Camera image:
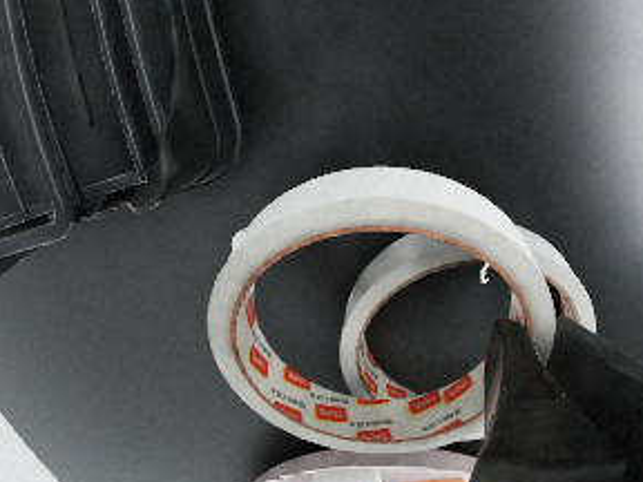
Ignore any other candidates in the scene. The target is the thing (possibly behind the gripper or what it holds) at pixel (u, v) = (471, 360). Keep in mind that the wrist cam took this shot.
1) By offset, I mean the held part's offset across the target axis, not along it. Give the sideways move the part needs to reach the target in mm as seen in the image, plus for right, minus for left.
+26.8 mm
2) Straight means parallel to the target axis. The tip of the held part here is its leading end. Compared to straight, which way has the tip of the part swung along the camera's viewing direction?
Toward the camera
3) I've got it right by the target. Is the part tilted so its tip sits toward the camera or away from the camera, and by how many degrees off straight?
Tip toward the camera, 4°
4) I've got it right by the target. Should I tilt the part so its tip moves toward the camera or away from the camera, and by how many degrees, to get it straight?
Tip away from the camera, 4°
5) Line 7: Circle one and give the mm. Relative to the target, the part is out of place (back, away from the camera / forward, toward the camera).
Forward, toward the camera, 29.3 mm
